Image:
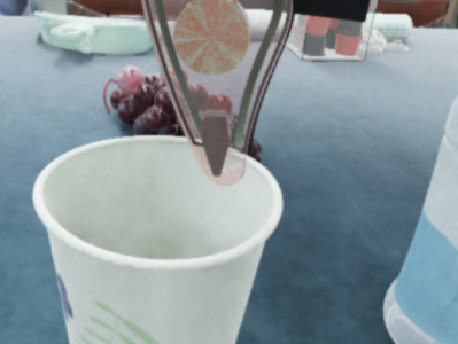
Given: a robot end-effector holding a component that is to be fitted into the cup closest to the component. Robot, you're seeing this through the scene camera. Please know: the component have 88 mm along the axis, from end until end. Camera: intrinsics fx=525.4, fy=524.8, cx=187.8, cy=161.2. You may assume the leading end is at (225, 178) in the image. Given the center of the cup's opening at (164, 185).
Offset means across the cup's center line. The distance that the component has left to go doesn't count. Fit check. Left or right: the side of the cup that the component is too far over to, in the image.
Right
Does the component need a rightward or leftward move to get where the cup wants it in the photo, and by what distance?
Leftward, 18.1 mm
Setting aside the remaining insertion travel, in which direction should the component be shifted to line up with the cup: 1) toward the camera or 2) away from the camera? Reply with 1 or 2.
2
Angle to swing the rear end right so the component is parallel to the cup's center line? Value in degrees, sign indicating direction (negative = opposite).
6
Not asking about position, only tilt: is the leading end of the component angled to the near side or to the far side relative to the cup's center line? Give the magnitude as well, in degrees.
0°
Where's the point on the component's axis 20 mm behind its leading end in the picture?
(226, 115)
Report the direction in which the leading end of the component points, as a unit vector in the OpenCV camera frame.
[0.03, 0.90, 0.44]
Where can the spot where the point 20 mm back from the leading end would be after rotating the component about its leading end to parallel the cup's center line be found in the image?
(233, 115)
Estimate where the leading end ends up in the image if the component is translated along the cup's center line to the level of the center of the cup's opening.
(223, 197)
